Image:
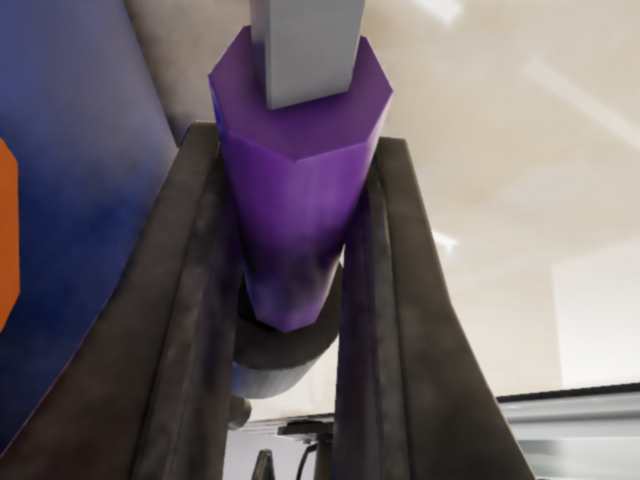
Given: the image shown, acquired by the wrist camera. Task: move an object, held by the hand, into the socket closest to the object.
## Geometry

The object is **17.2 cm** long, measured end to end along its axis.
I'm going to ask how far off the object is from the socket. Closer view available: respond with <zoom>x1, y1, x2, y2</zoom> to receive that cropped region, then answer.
<zoom>150, 160, 420, 430</zoom>
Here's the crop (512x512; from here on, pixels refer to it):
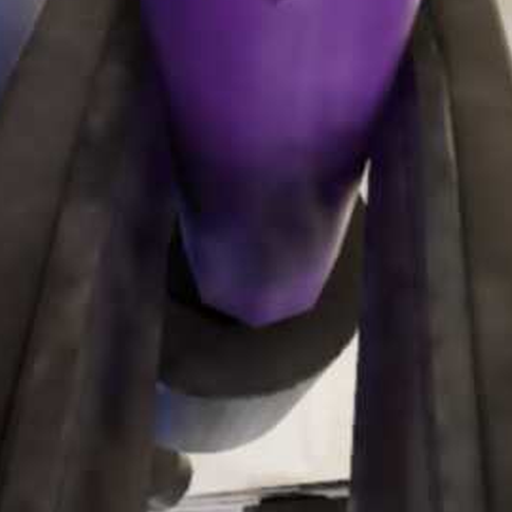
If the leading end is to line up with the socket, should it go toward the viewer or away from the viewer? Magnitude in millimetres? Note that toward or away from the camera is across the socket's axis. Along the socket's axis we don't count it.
Away, 1.2 mm
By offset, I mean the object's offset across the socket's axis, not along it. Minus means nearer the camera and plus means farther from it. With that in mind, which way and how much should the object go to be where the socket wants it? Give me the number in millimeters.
+1.2 mm
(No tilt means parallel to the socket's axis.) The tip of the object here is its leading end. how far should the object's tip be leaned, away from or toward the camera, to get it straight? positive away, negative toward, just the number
-4°
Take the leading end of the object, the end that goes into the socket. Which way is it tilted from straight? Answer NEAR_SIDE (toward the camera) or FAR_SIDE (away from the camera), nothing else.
FAR_SIDE
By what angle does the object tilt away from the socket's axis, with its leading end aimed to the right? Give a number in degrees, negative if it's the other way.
5
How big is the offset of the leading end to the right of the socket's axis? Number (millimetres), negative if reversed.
3.0
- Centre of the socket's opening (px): (232, 246)
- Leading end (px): (261, 252)
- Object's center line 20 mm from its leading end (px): (265, 181)
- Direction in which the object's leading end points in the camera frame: [-0.08, 0.38, 0.92]
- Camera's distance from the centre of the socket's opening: 10.2 cm
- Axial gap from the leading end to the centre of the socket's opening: 4.3 mm
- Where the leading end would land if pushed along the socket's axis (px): (255, 266)
